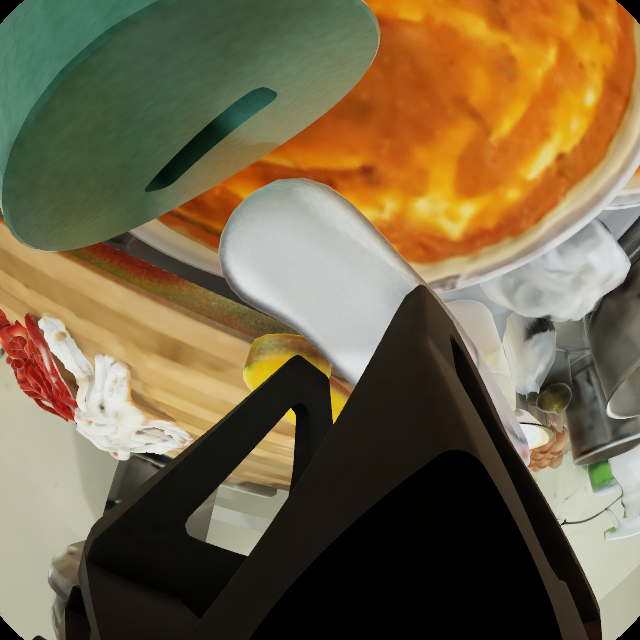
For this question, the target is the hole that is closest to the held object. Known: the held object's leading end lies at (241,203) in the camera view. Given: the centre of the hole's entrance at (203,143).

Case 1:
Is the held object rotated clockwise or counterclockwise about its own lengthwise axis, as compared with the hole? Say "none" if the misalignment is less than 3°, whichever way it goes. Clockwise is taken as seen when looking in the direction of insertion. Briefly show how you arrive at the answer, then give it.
Across its leading end, its midline runs from (223,224) to (262,180)
Matched to the hole, that would run from (220,226) to (265,179)
So it's rolled about 10° counterclockwise
Answer: Counterclockwise
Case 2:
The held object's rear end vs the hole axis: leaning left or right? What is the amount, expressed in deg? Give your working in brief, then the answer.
Leading end at (241,203)
50 mm back along its center line: (371,344)
If it were straight, that would be at (339,369)
The difference has a component of 40.0 px right
At about 3.63 px/mm, that's 40.0 / 3.63 = 11.0 mm
Its rear end leans asin(11.0 / 50) = 13° that way, so its leading end points left
Answer: 13° right
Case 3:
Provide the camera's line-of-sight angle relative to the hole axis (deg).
68
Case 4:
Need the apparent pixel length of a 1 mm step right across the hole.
4.1
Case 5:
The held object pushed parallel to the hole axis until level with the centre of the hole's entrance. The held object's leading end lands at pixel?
(205,141)
